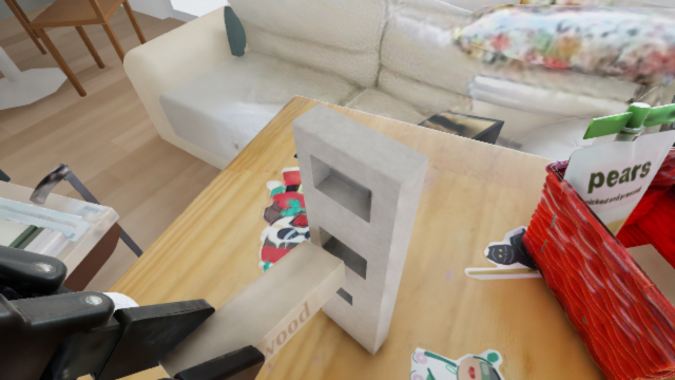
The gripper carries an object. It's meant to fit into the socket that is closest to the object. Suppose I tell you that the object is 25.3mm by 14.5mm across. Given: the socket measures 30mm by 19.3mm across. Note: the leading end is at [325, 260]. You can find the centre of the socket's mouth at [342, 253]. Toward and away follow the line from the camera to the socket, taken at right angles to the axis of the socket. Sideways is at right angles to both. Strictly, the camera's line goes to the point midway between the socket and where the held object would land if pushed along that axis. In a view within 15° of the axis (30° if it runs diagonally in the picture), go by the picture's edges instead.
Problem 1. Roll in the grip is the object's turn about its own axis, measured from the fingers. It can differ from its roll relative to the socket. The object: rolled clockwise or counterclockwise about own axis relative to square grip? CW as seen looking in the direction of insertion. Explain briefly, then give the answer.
Across its leading end, its midline runs from [306, 249] to [345, 271]
Square in the fingers, that would run from [306, 245] to [345, 275]
So it's rolled about 11° counterclockwise
Final answer: Counterclockwise

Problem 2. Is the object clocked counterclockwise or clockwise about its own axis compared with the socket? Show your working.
Across its leading end, its midline runs from [306, 249] to [345, 271]
Matched to the socket, that would run from [306, 245] to [345, 275]
So it's rolled about 11° counterclockwise
Final answer: Counterclockwise

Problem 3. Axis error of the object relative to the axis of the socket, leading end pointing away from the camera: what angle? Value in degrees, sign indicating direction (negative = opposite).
9
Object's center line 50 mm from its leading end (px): [240, 336]
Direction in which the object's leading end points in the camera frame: [0.64, -0.47, 0.61]
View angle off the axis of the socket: 68 degrees

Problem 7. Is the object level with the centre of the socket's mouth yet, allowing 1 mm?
No
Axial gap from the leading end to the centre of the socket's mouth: 8.4 mm
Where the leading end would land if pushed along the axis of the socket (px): [336, 248]
